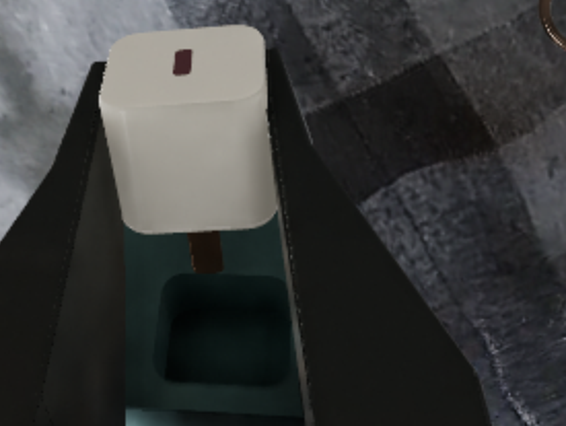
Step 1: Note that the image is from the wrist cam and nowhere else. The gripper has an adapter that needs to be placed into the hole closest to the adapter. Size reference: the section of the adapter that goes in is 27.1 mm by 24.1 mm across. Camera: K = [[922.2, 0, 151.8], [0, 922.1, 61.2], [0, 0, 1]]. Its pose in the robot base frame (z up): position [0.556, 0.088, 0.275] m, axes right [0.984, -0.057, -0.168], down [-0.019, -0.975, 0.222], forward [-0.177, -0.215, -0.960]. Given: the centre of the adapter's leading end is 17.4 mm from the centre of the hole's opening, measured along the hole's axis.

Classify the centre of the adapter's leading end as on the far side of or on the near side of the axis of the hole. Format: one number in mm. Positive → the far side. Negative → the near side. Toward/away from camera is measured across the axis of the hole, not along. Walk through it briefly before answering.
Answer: Leading end at (209, 248), hole at (223, 327)
Gap along the axis ≈ 17.4 mm
Pushed straight in, it lands at (217, 293)
Its miss has a component of 34.2 px to the far side
Scale that way ≈ 4.22 px/mm
Offset = 34.2 / 4.22 = 8.1 mm
So: +8.1
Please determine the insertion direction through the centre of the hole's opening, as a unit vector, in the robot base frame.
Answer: [0.00, -0.84, -0.55]
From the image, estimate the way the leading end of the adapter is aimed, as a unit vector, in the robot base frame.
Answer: [0.03, -0.94, -0.33]
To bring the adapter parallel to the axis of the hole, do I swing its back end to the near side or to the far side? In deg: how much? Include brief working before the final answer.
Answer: If it were straight, the adapter would be seen about 33° from end-on
It's seen about 47° from end-on
Its back end leans 47 - 33 = 14° to the far side, so its leading end points to the near side
So: 14° to the near side
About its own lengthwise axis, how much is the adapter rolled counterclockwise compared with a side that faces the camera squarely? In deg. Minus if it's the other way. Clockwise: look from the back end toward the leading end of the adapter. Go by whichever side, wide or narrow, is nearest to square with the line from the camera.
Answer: -7
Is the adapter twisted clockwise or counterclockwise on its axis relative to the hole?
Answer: Counterclockwise
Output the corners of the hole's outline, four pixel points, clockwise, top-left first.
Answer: (163, 272), (292, 276), (290, 388), (149, 380)
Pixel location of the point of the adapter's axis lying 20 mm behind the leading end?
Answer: (198, 171)
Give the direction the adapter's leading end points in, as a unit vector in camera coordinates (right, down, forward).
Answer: [0.14, 0.85, 0.51]
